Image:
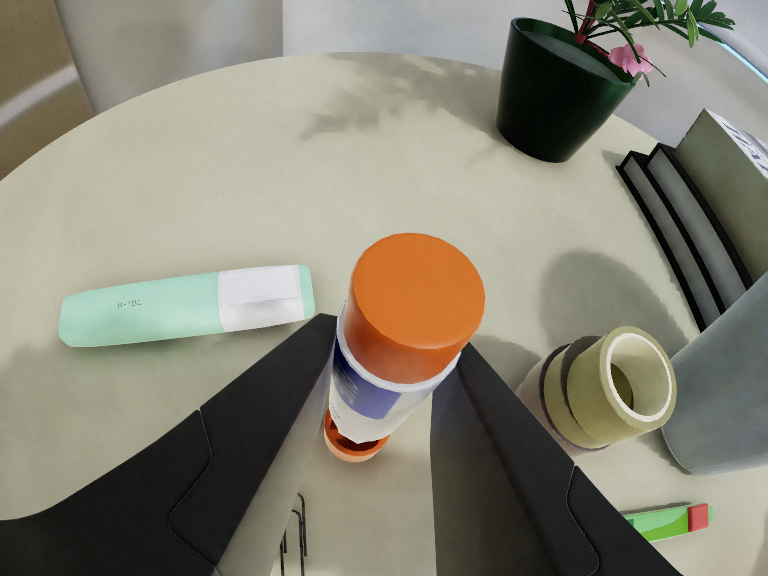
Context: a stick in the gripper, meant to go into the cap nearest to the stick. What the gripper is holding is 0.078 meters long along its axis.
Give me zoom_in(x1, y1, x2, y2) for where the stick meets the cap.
zoom_in(310, 340, 440, 470)
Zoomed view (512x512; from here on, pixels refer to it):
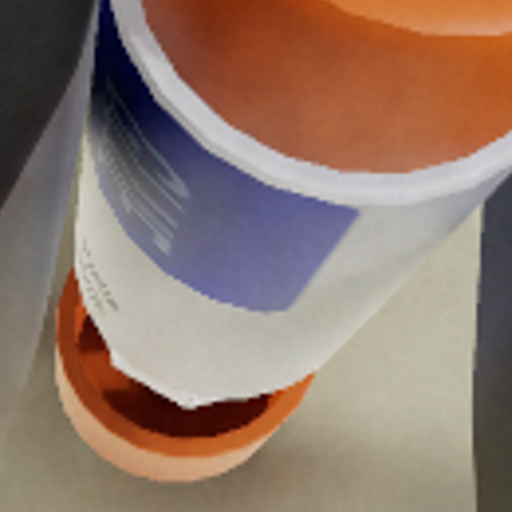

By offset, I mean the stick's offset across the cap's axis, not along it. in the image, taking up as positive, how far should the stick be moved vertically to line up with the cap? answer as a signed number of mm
-1.5 mm

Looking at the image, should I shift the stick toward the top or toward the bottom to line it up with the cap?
Shift it toward the bottom of the image.

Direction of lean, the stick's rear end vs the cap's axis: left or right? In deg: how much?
Right, 0.7°
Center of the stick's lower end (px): [200, 304]
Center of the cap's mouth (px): [189, 328]
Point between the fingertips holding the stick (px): [283, 28]
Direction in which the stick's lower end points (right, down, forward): [-0.15, 0.52, 0.84]
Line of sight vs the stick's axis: 13.5°

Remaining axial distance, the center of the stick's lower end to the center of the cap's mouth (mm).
Hard to tell from nearly end-on: about 0 to 13 mm. A side view would help.
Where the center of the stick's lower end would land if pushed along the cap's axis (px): [197, 311]
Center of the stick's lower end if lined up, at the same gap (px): [192, 321]
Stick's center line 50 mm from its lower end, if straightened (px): [290, 77]
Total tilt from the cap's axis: 0.8°
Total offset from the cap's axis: 1.6 mm
